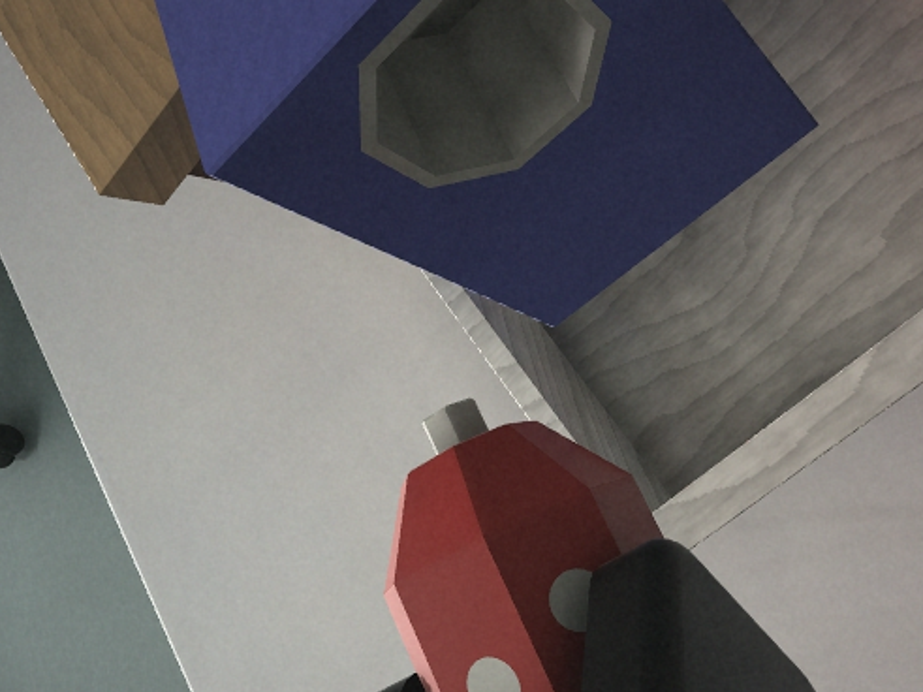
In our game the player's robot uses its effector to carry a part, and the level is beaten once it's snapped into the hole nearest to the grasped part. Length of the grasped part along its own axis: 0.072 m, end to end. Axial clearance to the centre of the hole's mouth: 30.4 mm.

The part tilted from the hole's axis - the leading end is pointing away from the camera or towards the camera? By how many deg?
towards, 16 degrees
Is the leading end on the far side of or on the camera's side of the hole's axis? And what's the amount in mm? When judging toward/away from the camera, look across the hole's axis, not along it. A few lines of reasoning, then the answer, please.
Leading end at x=448, y=411, hole at x=484, y=86
Gap along the axis ≈ 30.4 mm
Pushed straight in, it lands at x=351, y=170
Its miss has a component of 17.3 px away from the camera
Scale that way ≈ 6.88 px/mm
Offset = 17.3 / 6.88 = 2.5 mm
Answer: far side, 2.5 mm
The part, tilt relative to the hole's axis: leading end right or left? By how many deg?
left, 1 degree
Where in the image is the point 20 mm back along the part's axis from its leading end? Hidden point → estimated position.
x=547, y=624
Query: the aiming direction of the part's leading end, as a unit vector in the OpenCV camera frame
[-0.42, -0.88, 0.24]
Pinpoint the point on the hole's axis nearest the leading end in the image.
x=610, y=320
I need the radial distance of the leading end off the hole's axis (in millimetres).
16.3 mm
